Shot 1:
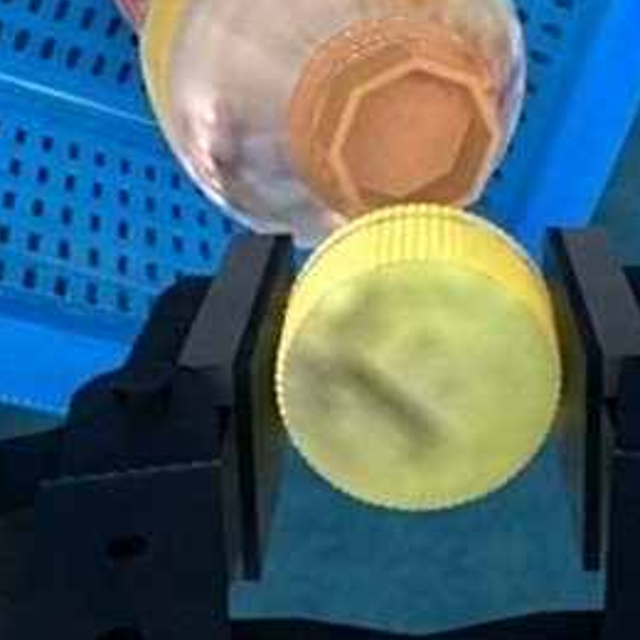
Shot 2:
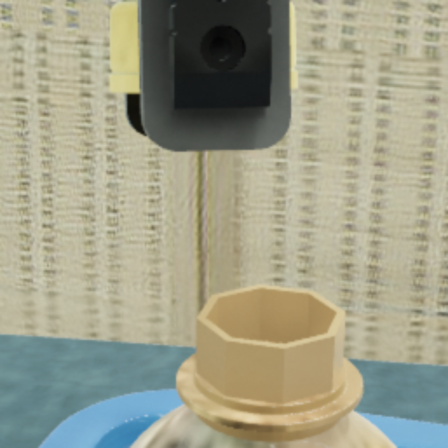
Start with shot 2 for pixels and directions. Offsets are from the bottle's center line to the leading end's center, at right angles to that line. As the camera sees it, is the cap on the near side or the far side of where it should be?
the far side
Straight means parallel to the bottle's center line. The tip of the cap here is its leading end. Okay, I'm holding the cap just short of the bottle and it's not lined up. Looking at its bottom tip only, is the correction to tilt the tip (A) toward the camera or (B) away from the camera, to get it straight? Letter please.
B
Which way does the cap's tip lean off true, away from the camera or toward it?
Toward
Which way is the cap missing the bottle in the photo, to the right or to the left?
It's missing it to the left.
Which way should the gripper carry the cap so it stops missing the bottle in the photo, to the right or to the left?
It should carry it to the right.
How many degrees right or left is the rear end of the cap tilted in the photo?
2° left.
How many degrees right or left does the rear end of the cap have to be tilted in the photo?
2° right.
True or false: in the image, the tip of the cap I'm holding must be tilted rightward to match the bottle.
False
